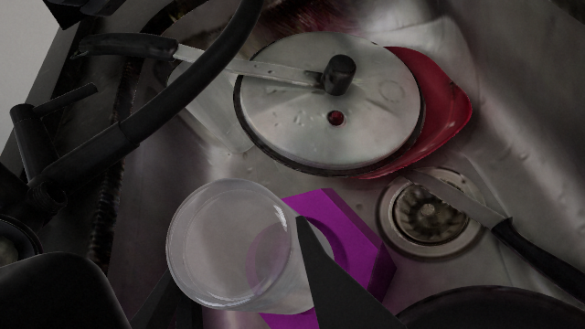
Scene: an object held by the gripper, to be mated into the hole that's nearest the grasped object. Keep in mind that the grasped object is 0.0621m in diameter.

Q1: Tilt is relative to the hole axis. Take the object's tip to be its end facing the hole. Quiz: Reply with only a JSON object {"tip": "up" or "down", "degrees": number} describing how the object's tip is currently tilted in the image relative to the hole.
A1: {"tip": "down", "degrees": 15}
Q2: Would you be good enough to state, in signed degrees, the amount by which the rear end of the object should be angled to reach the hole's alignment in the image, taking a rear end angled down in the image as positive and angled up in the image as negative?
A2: +15°
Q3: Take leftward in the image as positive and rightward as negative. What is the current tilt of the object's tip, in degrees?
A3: 10°
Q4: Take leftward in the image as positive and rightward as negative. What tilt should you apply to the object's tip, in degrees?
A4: -10°
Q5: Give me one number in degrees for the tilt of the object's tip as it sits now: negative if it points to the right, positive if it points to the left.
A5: +10°
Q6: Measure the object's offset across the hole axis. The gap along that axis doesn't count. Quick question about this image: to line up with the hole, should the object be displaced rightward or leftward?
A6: It should be displaced rightward.
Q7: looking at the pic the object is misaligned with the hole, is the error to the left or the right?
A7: to the left
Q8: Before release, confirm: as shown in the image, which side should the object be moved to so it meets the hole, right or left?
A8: Right
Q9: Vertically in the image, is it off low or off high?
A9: High
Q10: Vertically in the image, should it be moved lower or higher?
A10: Lower
